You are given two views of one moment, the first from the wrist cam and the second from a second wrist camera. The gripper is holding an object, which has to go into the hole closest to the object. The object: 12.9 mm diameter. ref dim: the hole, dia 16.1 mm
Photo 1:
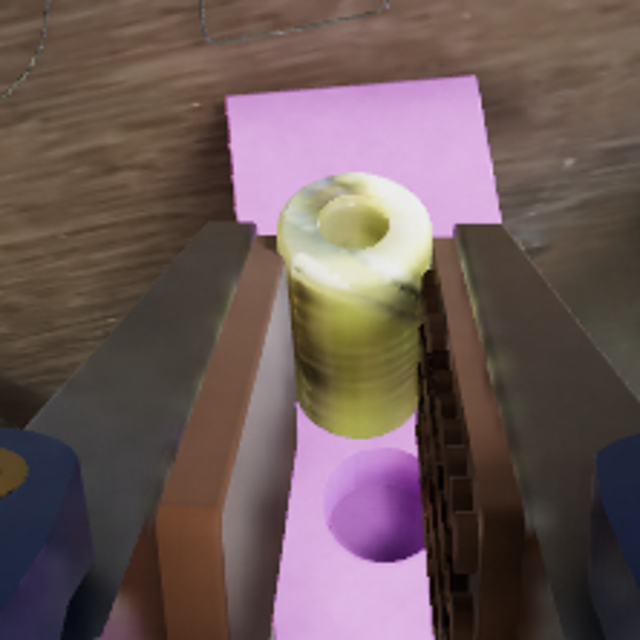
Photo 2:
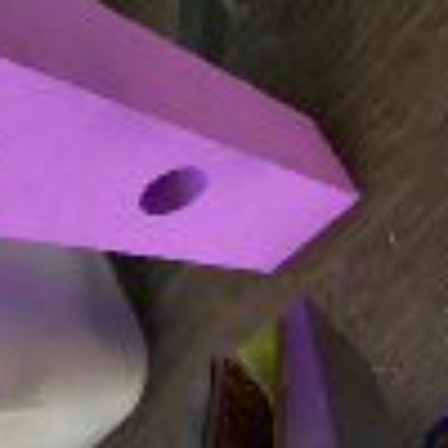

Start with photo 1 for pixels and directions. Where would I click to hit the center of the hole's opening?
(383, 503)
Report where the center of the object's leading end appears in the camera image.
(359, 389)
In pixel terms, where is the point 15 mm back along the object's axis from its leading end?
(356, 287)
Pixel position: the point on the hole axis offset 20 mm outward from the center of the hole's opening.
(387, 445)
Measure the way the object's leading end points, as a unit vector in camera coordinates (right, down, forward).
[0.00, 0.49, 0.87]
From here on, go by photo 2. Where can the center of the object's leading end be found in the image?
(262, 331)
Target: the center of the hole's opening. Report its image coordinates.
(174, 192)
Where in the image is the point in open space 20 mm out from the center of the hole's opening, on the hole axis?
(214, 266)
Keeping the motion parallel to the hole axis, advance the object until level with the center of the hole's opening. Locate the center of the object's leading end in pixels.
(180, 180)
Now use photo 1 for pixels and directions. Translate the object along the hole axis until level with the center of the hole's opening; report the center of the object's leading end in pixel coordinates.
(359, 516)
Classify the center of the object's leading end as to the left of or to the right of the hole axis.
Left
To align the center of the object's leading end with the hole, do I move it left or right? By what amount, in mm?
3.2 mm right
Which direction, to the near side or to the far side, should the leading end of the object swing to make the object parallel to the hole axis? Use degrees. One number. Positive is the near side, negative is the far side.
-11
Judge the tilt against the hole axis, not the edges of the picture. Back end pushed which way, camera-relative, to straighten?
Toward the camera.
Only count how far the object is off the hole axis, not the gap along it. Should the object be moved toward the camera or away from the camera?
away from the camera
